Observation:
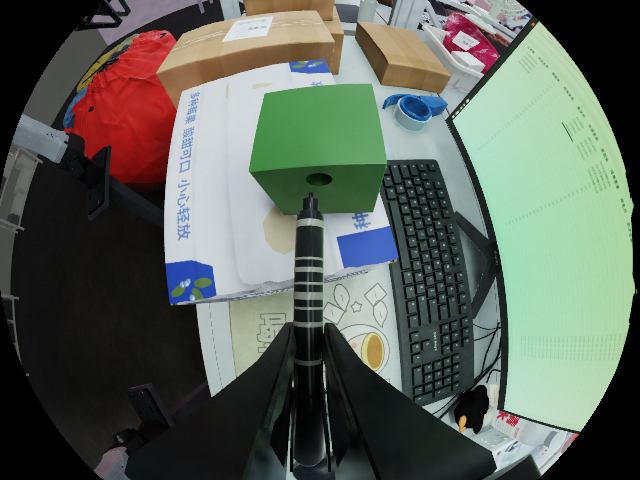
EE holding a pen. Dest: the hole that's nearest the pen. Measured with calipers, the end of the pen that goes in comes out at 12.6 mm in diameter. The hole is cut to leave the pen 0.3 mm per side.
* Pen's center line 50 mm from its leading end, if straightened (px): (309, 303)
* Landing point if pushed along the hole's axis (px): (311, 174)
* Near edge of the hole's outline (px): (319, 173)
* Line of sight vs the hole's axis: 61 deg

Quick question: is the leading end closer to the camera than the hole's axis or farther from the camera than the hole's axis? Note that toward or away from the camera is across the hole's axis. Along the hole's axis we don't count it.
Closer

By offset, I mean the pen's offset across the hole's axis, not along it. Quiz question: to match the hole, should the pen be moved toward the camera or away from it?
Away from it
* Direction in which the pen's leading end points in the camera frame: [0.01, -0.97, 0.23]
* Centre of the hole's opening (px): (319, 179)

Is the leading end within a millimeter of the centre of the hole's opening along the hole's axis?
No
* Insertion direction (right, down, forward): [0.01, -0.97, 0.23]
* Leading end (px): (310, 192)
